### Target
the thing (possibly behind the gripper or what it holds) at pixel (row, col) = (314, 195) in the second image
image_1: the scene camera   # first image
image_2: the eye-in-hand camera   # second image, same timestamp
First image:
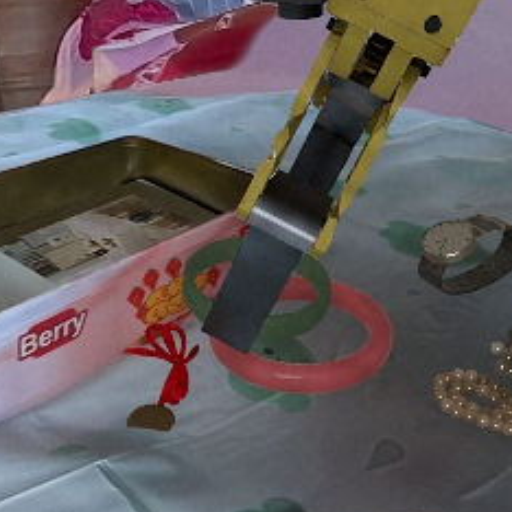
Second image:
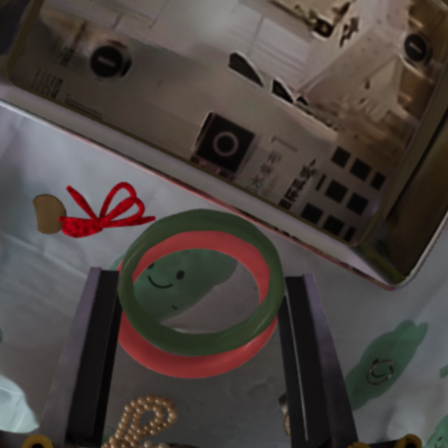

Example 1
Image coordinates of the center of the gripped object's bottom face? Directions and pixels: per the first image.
(254, 296)
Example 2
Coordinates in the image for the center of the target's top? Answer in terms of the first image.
(299, 318)
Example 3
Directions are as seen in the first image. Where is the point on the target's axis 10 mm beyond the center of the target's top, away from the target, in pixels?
(300, 299)
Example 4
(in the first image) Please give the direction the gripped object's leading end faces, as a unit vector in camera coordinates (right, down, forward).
[-0.09, 0.85, 0.52]
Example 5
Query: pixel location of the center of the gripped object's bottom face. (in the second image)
(201, 280)
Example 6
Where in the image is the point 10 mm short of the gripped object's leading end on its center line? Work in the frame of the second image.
(202, 294)
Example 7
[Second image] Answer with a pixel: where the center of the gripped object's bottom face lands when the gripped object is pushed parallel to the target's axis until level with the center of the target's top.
(200, 273)
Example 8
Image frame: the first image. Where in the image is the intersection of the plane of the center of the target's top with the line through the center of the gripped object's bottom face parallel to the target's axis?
(255, 309)
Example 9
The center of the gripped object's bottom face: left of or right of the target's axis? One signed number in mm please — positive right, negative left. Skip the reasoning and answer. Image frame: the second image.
4.6
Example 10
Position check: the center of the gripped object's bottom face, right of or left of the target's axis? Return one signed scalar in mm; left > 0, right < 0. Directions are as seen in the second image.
-4.6
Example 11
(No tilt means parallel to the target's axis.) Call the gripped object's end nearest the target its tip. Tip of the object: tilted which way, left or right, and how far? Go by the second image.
3.3° to the right
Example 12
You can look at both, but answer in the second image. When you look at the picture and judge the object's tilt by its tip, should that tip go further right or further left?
The tip should go further left.
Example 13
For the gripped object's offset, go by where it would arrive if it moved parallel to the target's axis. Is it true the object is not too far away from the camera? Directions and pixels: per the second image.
Yes
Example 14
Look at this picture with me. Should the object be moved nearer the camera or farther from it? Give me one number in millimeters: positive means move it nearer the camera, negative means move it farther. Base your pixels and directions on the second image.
-21.6 mm
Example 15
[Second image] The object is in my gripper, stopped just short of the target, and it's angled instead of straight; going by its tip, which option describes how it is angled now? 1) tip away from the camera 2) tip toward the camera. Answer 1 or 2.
2
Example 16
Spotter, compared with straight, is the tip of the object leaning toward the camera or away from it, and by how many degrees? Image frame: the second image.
Toward the camera, 6.6°
